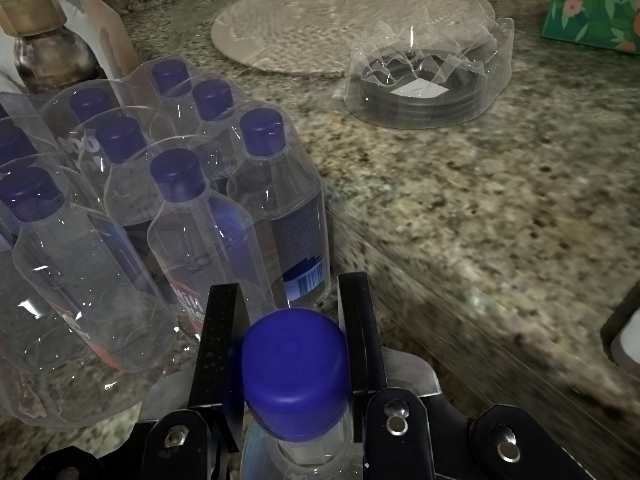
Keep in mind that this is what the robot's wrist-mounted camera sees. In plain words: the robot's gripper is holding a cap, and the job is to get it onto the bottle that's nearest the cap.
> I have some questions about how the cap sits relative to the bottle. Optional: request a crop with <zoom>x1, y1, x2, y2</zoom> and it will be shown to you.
<zoom>170, 280, 370, 480</zoom>
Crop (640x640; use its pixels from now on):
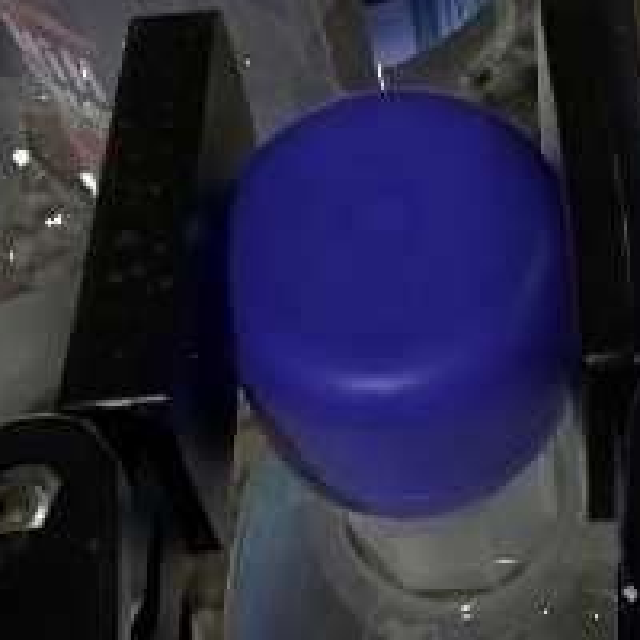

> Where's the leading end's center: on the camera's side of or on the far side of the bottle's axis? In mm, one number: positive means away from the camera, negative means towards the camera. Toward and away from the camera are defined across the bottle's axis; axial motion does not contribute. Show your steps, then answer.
Leading end at (413, 346), bottle at (435, 414)
Gap along the axis ≈ 19.7 mm
Pushed straight on, it lands at (435, 430)
Its miss has a component of 15.5 px towards the camera
Scale that way ≈ 10.07 px/mm
Offset = 15.5 / 10.07 = 1.5 mm
Answer: -1.5
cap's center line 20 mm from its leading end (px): (385, 223)
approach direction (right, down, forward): [0.07, 0.69, 0.72]
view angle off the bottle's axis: 22°
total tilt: 3°
